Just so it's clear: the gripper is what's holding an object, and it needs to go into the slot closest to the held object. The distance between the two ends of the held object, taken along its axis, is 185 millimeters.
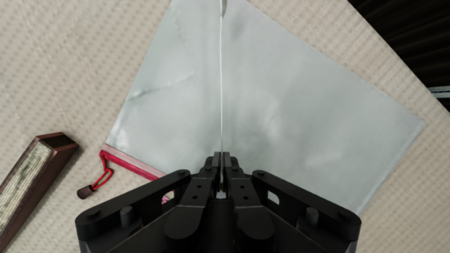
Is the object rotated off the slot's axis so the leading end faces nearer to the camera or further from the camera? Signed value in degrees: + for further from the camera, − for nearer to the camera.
3.6
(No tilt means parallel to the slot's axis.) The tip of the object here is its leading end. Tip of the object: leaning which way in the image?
Right
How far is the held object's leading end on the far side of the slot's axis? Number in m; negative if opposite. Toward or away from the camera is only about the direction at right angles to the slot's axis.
0.0024
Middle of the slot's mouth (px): (221, 185)
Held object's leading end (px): (221, 182)
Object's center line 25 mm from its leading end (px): (221, 159)
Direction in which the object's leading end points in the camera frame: [0.00, 0.99, 0.16]
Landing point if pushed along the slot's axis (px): (220, 184)
